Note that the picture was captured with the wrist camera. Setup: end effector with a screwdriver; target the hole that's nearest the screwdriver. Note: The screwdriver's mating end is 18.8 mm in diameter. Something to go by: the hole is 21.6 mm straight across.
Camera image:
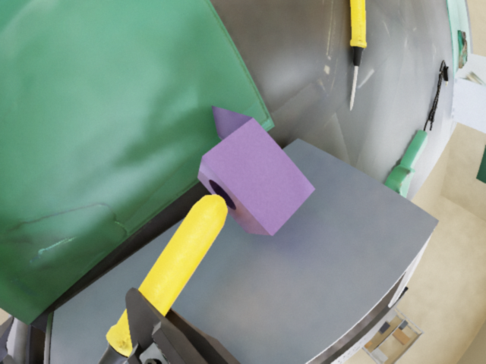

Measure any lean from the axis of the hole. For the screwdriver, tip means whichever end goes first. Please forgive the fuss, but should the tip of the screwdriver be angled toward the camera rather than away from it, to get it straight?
Yes
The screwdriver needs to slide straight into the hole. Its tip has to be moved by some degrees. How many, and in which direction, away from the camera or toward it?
10 degrees, toward the camera.
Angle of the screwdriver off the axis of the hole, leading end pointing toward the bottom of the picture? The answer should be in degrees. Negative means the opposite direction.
-13
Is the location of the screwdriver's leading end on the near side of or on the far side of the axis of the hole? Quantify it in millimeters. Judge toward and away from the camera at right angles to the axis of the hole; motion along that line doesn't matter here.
Can't tell exactly from this view: probably between 5.0 mm to the near side and 7.0 mm to the far side. A closer look or another angle would help.
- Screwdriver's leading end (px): (219, 198)
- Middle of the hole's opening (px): (222, 195)
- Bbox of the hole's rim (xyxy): [208, 179, 236, 210]
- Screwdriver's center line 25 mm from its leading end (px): (193, 236)
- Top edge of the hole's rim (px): (208, 179)
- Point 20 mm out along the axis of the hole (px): (194, 219)
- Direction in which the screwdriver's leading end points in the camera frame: [0.49, -0.74, 0.46]
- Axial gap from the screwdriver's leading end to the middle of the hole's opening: 2.3 mm
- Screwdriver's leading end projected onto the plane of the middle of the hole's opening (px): (222, 195)
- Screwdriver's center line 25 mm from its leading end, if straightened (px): (185, 229)
